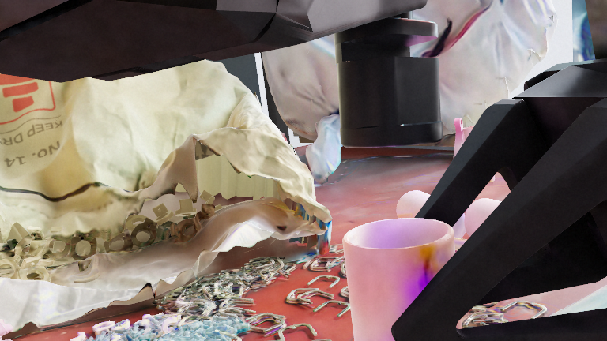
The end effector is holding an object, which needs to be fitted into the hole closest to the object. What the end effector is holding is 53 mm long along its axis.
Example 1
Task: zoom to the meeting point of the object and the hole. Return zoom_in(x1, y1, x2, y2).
zoom_in(230, 0, 560, 330)
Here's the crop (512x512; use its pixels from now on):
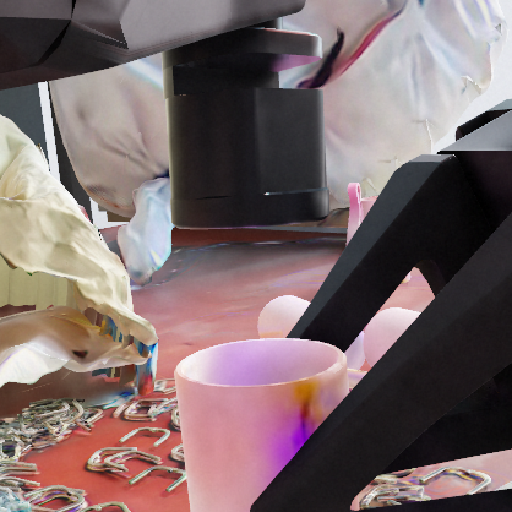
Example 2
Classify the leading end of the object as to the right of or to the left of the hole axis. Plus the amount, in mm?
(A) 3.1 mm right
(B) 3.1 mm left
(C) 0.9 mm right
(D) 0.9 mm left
C
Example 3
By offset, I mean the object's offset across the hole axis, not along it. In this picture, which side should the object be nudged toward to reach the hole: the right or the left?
It should be nudged toward the left.
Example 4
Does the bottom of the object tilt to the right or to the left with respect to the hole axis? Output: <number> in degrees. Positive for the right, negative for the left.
-3
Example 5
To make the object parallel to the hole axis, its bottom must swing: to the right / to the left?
right
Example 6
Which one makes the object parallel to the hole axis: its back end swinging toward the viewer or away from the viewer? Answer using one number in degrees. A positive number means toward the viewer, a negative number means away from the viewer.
4
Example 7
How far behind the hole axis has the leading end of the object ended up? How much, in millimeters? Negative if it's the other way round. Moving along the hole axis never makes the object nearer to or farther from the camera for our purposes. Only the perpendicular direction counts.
-2.1
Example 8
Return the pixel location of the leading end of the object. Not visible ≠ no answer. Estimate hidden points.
(249, 222)
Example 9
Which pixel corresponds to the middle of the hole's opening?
(258, 360)
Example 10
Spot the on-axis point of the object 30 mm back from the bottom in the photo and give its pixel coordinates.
(240, 48)
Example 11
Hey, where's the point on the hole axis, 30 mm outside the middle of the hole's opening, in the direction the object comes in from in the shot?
(242, 198)
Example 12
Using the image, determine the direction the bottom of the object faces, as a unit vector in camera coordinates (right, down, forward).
[0.07, 0.99, 0.10]
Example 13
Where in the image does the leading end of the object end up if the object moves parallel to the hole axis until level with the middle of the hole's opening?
(264, 363)
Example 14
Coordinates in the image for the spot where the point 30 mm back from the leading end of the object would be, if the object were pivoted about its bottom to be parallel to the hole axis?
(232, 48)
